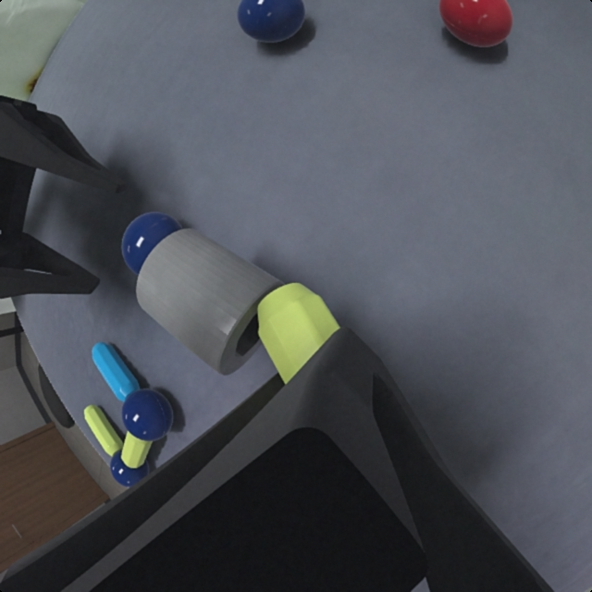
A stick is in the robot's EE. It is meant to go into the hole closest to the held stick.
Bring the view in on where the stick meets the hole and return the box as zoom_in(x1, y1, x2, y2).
zoom_in(140, 110, 420, 390)
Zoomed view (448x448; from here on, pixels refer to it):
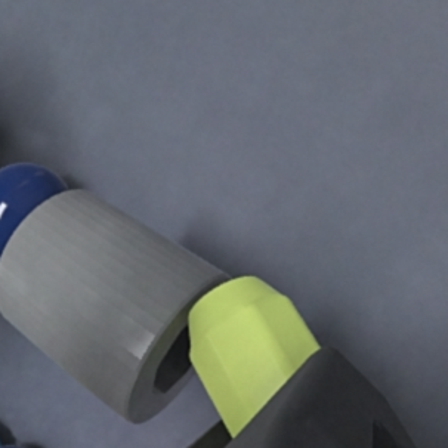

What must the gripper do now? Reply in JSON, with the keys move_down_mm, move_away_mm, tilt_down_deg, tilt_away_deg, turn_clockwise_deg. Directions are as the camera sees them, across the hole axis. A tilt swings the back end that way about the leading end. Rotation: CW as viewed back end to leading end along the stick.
{"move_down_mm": 11.7, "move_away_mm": 10.9, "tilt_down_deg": -26, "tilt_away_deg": 7, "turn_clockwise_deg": 0}
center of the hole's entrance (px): (184, 352)
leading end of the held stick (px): (224, 300)
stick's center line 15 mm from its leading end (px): (269, 377)
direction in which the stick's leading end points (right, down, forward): [-0.48, -0.80, 0.36]
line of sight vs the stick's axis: 68°
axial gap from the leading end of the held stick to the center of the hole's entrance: 3.9 mm
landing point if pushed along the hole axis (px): (205, 288)
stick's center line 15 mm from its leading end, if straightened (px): (300, 348)
